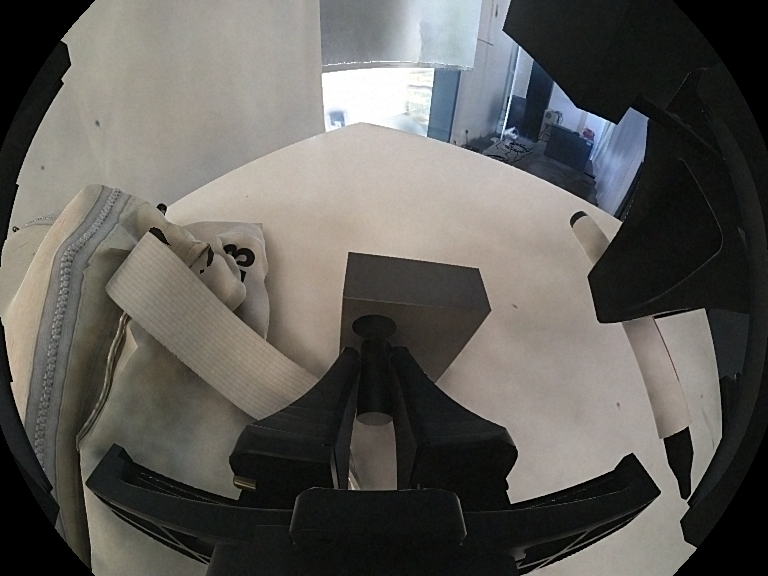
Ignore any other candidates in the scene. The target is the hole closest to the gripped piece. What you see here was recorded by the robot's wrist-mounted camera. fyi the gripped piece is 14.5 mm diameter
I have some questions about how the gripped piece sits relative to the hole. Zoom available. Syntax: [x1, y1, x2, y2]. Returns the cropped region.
[290, 310, 450, 470]
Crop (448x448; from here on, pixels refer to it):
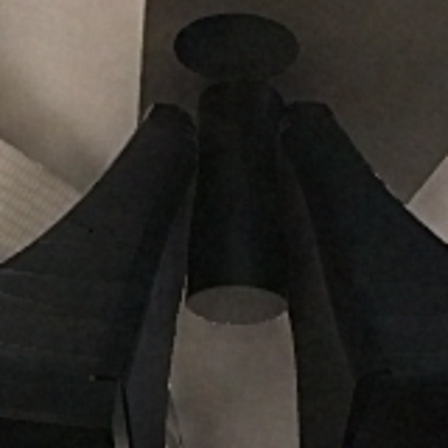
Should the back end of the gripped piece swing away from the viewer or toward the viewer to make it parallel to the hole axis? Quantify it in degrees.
away, 9°
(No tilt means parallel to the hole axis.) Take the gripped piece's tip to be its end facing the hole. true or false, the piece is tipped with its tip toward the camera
false
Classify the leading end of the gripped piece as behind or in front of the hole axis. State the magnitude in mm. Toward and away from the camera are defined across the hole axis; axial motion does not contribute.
behind, 11.3 mm
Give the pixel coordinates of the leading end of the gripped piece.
(240, 106)
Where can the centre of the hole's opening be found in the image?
(236, 50)
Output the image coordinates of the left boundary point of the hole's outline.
(173, 48)
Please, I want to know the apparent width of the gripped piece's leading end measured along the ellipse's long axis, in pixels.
89 px
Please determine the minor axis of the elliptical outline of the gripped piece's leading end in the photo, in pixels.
54 px
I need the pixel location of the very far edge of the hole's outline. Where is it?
(235, 82)
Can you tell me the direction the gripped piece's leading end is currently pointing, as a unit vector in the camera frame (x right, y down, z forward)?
[0.00, -0.64, 0.77]
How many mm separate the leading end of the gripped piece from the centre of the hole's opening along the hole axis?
3.5 mm
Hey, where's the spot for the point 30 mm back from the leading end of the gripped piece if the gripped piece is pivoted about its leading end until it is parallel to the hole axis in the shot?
(237, 283)
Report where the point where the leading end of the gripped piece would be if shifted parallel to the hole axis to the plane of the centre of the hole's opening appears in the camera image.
(241, 87)
